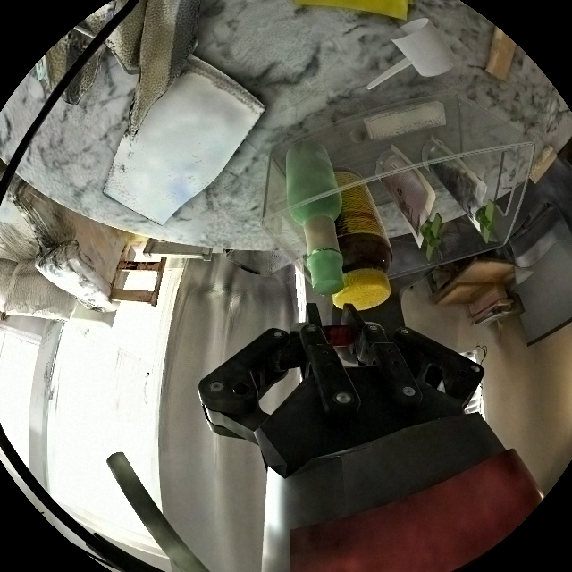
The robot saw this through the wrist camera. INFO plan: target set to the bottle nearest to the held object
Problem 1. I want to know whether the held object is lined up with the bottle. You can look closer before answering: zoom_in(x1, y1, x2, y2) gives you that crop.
zoom_in(290, 240, 400, 350)
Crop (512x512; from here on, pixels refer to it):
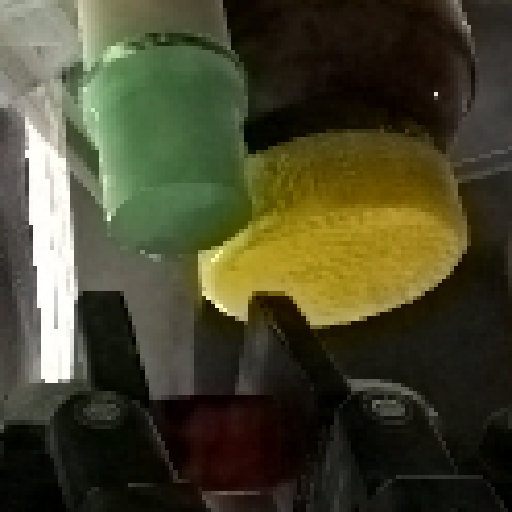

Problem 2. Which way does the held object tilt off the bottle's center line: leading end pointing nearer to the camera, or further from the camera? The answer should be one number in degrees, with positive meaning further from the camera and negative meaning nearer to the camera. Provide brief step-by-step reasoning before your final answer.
If it were straight, the held object would be seen about 70° from end-on
It's seen about 85° from end-on
Its tail end leans 85 - 70 = 15° further from the camera, so its leading end points nearer to the camera
Final answer: -15

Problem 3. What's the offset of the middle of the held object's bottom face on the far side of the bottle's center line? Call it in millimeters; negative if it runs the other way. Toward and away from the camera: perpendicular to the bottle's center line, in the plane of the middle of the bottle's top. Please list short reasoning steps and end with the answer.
Leading end at (197,403), bottle at (181,221)
Gap along the axis ≈ 23.5 mm
Pushed straight on, it lands at (181,261)
Its miss has a component of 39.6 px further from the camera
Scale that way ≈ 3.16 px/mm
Offset = 39.6 / 3.16 = 12.5 mm
Final answer: +12.5

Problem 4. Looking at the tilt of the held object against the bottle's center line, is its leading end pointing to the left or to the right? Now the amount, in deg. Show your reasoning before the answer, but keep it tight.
Leading end at (197,403)
10 mm back along its center line: (199,472)
If it were straight, that would be at (204,469)
The difference has a component of 5.2 px to the left
At about 6.92 px/mm, that's 5.2 / 6.92 = 0.8 mm
Its tail end leans asin(0.8 / 10) = 5° that way, so its leading end points to the right
Final answer: 5° right
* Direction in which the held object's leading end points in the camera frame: [0.00, -0.96, 0.27]
